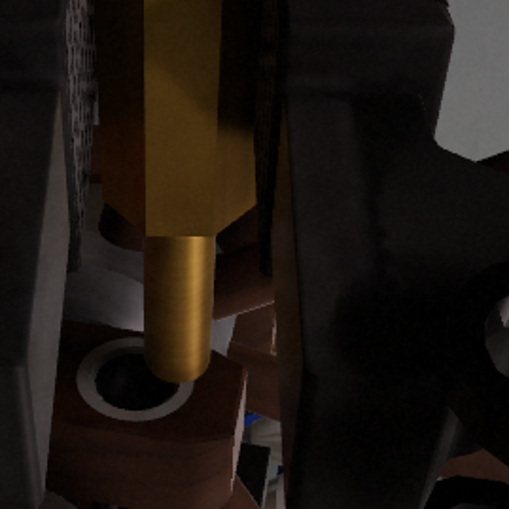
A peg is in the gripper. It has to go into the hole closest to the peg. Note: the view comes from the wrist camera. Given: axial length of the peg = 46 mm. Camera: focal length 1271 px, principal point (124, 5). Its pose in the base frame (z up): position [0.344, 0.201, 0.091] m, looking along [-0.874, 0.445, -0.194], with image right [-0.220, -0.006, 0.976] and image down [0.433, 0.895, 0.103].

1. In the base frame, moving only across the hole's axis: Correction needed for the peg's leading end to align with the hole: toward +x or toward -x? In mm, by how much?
0.4 mm +x
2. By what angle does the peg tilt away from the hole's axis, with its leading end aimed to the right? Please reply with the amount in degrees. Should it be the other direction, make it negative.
0
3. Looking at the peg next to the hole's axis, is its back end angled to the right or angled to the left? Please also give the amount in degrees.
0 degrees
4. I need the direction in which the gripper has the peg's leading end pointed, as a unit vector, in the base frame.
[-0.22, 0.97, -0.03]
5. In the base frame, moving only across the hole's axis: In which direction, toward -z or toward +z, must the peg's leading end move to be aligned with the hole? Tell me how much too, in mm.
3.2 mm -z
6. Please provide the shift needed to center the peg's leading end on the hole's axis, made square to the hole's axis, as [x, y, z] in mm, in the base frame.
[0.4, 0.1, -3.2]
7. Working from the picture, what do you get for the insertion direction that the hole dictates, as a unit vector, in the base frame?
[0.00, 1.00, 0.03]
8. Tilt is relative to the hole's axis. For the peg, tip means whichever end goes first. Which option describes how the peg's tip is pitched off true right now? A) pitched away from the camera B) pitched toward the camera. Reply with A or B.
A
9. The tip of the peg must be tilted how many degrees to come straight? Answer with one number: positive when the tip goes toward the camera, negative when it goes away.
+13°
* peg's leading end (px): (177, 361)
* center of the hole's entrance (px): (135, 378)
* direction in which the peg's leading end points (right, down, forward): [0.02, 0.77, 0.64]
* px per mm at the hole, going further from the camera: 9.2
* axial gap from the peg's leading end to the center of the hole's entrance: 1.9 mm
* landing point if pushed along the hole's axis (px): (177, 381)
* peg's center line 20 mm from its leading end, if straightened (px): (176, 135)
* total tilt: 13 degrees
